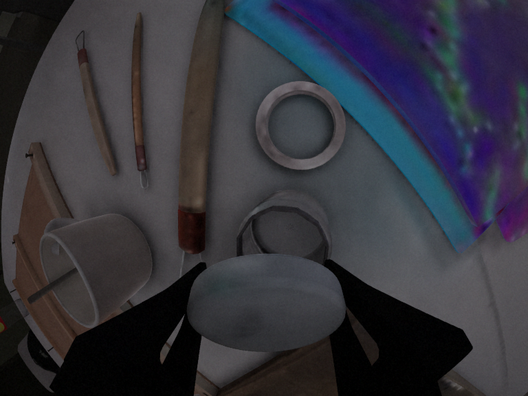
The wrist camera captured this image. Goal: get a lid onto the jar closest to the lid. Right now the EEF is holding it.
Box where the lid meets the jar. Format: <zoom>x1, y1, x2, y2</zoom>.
<zoom>140, 156, 380, 396</zoom>
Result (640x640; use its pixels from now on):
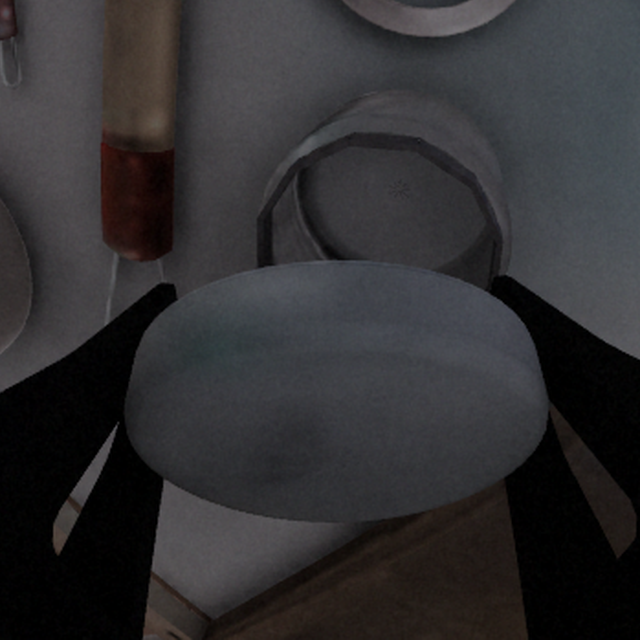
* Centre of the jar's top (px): [375, 262]
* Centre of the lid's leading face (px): [336, 395]
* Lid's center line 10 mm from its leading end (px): [337, 453]
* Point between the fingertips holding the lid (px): [332, 309]
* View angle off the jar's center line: 25.8 degrees
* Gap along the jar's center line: 44.6 mm
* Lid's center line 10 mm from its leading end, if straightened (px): [322, 436]
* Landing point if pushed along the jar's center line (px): [376, 272]
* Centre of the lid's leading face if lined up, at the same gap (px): [334, 382]
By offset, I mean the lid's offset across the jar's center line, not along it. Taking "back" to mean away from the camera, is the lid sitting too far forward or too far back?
too far back
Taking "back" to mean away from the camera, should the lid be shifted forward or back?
forward
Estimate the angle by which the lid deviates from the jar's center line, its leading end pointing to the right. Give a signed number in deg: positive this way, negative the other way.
-16.3
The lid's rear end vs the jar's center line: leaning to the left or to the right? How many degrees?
Right, 16.3 degrees
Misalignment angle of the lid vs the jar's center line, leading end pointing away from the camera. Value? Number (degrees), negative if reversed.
-18.6
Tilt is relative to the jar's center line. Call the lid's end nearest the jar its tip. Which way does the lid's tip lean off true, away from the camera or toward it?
Toward
